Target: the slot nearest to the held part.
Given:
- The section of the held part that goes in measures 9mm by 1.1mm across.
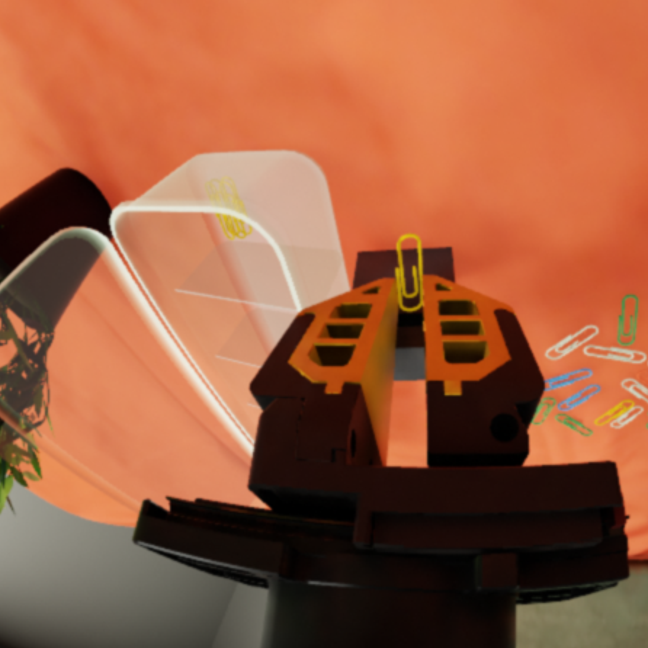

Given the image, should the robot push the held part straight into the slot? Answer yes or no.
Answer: No. Twist the held part 12° clockwise, as seen from its back end. Then push it straight in.

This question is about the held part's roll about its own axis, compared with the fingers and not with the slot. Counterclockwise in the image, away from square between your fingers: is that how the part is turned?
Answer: Yes
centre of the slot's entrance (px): (412, 319)
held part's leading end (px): (412, 310)
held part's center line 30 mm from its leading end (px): (406, 246)
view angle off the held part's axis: 42°
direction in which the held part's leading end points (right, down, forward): [0.11, 0.66, 0.75]
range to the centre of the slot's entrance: 15.8 cm
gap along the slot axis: 4 mm
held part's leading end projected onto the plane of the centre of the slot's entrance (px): (412, 318)
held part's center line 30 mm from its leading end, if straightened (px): (405, 245)
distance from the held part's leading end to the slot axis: 1 mm
